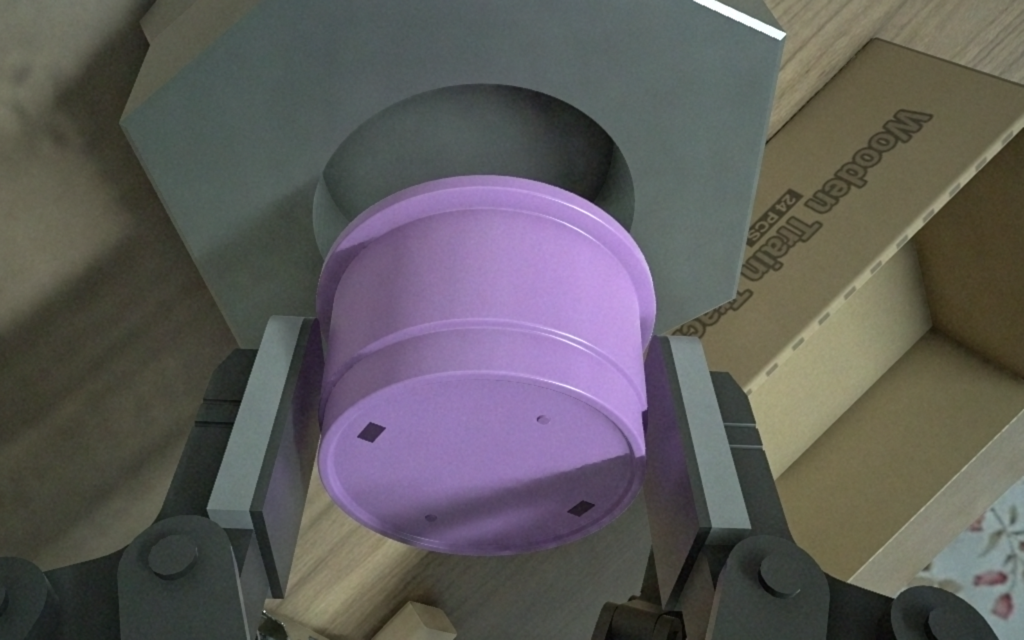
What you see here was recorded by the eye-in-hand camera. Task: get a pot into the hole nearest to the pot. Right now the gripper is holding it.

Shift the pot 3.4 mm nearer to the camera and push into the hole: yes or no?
No. Tilt the pot's tail end 5.8 degrees to the right and 2.5 degrees further from the camera, pivoting on its leading end. Then make that move, and guide it straight in.
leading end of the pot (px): (487, 311)
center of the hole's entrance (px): (477, 226)
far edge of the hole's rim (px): (489, 331)
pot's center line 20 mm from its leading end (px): (484, 401)
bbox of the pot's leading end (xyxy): [319, 175, 653, 412]
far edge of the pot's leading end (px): (498, 412)
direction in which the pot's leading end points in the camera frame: [0.00, -0.72, 0.70]
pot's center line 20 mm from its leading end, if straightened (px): (497, 403)
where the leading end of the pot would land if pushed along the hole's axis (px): (478, 240)
